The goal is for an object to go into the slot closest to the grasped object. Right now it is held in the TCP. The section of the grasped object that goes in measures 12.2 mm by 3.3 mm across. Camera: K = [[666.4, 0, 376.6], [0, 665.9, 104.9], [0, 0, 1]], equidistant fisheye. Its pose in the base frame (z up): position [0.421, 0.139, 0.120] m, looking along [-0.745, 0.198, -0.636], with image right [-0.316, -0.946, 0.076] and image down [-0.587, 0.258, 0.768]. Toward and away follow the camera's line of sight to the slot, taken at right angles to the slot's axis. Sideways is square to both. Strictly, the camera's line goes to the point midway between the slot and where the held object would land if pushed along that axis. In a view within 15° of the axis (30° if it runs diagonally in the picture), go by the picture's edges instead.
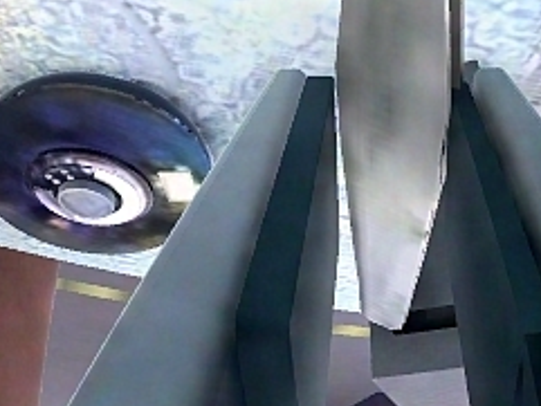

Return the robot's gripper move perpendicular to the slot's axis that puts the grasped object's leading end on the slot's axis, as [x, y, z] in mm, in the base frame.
[-0.7, -8.3, 0.5]

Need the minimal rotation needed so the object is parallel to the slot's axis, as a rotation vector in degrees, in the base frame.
[0, 1, 14]

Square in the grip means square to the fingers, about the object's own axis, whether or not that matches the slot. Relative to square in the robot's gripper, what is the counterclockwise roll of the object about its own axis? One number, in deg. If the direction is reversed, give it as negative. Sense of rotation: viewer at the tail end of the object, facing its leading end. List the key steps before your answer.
Across its leading end, its midline runs from [366, 312] to [398, 327]
Square in the fingers, that would run from [364, 319] to [400, 320]
So it's rolled about 26° clockwise
Answer: -26

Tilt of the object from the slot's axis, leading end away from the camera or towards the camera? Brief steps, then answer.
Leading end at [382, 320]
50 mm back along its center line: [390, 197]
If it were straight, that would be at [302, 201]
The difference has a component of 35.5 px towards the camera
At about 5.87 px/mm, that's 35.5 / 5.87 = 6.0 mm
Its tail end leans asin(6.0 / 50) = 7° that way, so its leading end points away from the camera
Answer: away

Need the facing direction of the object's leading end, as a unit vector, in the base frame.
[-0.94, 0.33, -0.02]

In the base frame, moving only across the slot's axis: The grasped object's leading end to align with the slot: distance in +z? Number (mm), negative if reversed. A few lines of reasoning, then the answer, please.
Move right ≈ 7.4 mm, along [-0.08, -0.91, -0.40]
Move away from the camera ≈ -3.8 mm, along [0.03, 0.40, -0.92]
z: 7.4 × -0.4 + -3.8 × -0.92 = 0.5 mm
Answer: 0.5

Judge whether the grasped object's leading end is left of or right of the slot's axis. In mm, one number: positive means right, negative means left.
-7.4

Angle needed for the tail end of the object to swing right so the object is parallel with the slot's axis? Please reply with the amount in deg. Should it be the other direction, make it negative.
-13

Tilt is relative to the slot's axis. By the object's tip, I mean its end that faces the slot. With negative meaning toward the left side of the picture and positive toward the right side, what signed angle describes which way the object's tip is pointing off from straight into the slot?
-13°

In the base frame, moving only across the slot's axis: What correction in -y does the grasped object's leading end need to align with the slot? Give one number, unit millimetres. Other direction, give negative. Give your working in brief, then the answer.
Move right ≈ 7.4 mm, along [-0.08, -0.91, -0.40]
Move away from the camera ≈ -3.8 mm, along [0.03, 0.40, -0.92]
y: 7.4 × -0.91 + -3.8 × 0.4 = -8.3 mm
Answer: 8.3

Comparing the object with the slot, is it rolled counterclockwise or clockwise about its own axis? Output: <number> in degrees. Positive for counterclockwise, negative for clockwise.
-29

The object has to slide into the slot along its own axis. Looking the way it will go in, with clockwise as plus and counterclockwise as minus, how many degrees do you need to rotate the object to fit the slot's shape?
-29°

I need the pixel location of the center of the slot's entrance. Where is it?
[424, 320]

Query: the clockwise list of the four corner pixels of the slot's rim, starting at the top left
[391, 313], [456, 303], [459, 326], [392, 336]

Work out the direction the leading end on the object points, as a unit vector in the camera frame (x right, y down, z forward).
[-0.02, 0.62, 0.78]

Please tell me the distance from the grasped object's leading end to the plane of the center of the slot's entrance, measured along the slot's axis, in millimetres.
2.6

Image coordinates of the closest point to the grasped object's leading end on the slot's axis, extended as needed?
[422, 315]

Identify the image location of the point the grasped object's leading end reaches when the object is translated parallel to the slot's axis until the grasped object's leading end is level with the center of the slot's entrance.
[385, 324]
